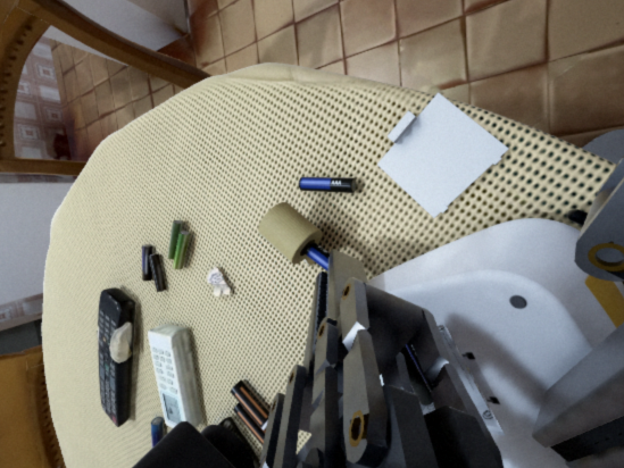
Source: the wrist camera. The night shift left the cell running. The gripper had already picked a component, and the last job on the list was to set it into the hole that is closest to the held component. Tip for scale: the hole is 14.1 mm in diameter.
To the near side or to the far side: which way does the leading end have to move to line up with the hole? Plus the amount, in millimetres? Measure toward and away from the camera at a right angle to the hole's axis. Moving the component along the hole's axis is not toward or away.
Unclear from this view: somewhere between 5 mm to the near side and 6 mm to the far side. A closer look or another angle would help.
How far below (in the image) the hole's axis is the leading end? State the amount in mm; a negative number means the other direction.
-1
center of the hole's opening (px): (307, 247)
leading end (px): (310, 248)
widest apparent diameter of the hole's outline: 21 px
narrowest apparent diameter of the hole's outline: 6 px
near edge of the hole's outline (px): (305, 245)
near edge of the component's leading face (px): (308, 246)
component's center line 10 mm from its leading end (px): (321, 256)
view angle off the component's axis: 70.3°
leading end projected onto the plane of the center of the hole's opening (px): (308, 246)
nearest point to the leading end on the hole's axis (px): (309, 249)
